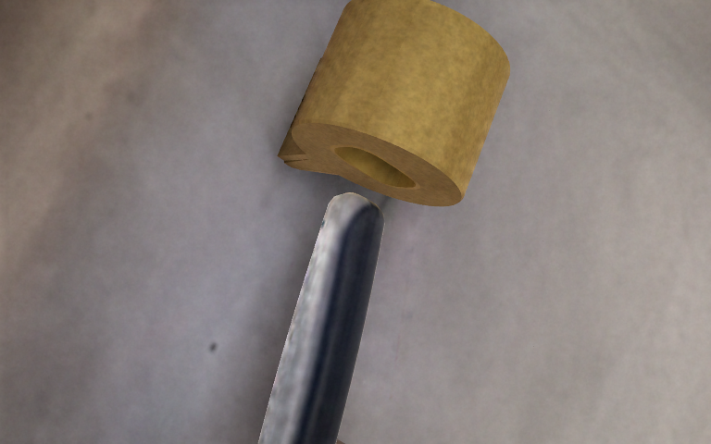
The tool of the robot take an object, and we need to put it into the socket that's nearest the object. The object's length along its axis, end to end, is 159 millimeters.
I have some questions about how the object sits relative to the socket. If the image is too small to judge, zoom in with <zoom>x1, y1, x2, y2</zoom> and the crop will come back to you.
<zoom>130, 10, 560, 440</zoom>
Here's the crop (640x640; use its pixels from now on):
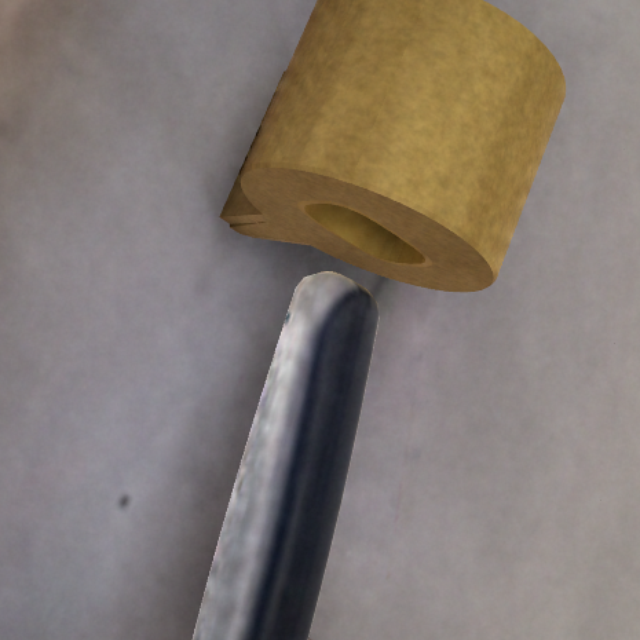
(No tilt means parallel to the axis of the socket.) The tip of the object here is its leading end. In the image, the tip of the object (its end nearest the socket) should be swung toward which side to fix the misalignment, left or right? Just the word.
right
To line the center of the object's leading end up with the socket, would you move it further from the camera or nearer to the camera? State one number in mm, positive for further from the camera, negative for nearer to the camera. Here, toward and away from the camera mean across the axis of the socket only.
-3
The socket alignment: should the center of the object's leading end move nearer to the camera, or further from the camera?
Nearer
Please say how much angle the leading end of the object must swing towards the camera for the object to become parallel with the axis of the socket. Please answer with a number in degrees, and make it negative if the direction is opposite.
9
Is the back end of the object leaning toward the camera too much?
Yes
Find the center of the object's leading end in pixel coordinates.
(343, 280)
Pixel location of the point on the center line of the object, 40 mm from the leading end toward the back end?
(266, 571)
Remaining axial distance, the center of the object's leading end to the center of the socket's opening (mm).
6 mm
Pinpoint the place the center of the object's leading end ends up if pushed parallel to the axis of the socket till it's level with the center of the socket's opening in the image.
(360, 239)
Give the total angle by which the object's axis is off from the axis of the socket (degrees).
11°
